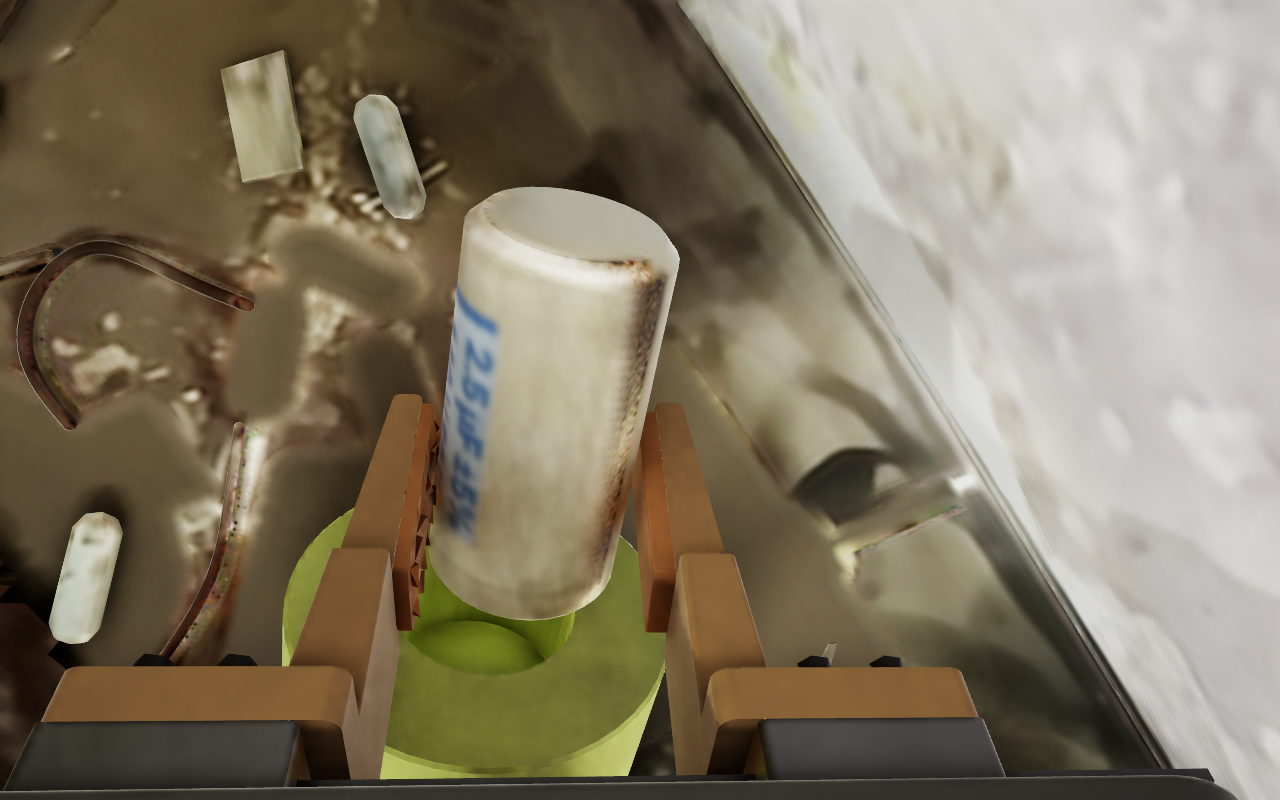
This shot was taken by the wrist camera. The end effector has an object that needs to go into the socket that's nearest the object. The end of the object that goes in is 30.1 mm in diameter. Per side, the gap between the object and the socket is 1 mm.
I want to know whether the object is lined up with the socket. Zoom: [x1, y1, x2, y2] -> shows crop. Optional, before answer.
[30, 70, 760, 800]
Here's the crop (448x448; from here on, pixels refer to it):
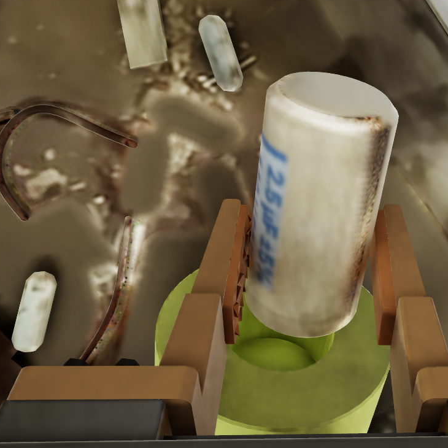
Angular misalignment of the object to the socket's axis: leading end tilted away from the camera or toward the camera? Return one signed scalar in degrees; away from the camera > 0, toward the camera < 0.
-3
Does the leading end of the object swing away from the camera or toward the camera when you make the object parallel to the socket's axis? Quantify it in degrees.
away, 3°
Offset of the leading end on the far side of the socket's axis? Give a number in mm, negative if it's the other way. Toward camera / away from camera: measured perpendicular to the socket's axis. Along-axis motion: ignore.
-6
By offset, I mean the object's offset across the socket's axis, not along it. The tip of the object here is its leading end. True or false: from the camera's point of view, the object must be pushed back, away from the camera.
True
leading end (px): (301, 299)
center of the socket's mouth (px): (279, 326)
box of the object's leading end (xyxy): [243, 264, 355, 340]
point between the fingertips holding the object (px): (312, 223)
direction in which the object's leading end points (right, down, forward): [-0.21, 0.84, 0.50]
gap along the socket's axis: 17 mm
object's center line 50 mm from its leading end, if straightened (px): (334, 136)
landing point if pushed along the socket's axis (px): (292, 343)
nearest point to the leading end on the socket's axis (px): (287, 282)
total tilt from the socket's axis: 3°
